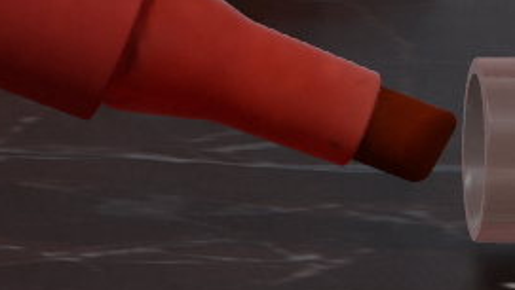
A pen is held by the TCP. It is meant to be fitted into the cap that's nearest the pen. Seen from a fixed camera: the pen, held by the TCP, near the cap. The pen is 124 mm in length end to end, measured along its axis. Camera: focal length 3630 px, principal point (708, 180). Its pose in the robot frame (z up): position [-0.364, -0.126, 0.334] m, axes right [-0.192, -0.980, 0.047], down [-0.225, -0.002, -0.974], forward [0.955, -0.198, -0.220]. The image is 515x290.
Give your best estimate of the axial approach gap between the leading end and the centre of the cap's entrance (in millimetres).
2.4 mm

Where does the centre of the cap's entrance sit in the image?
(474, 150)

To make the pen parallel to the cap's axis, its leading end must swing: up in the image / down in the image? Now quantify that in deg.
Up, 20.4°

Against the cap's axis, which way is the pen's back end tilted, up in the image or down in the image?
Up

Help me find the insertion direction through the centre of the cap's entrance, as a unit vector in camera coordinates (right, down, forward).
[0.98, 0.00, 0.20]

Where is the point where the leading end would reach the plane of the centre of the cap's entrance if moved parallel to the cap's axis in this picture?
(477, 152)

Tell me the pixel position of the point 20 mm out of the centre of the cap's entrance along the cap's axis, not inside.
(212, 148)

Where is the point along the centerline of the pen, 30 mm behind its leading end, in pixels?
(75, 10)

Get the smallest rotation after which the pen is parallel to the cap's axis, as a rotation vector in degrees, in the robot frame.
[-21, 0, 0]

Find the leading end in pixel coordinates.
(446, 152)

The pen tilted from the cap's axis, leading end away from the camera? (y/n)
Yes

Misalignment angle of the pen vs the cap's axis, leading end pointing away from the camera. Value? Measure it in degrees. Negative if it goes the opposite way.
4.3

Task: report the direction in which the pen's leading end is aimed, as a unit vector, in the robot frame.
[-0.01, -0.93, -0.36]

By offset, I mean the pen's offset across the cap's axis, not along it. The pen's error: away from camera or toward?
Toward the camera.

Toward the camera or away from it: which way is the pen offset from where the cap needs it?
Toward

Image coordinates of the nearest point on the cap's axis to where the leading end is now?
(443, 149)

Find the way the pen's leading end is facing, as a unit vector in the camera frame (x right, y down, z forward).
[0.90, 0.35, 0.26]

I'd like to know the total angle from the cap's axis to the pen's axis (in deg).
20.8°
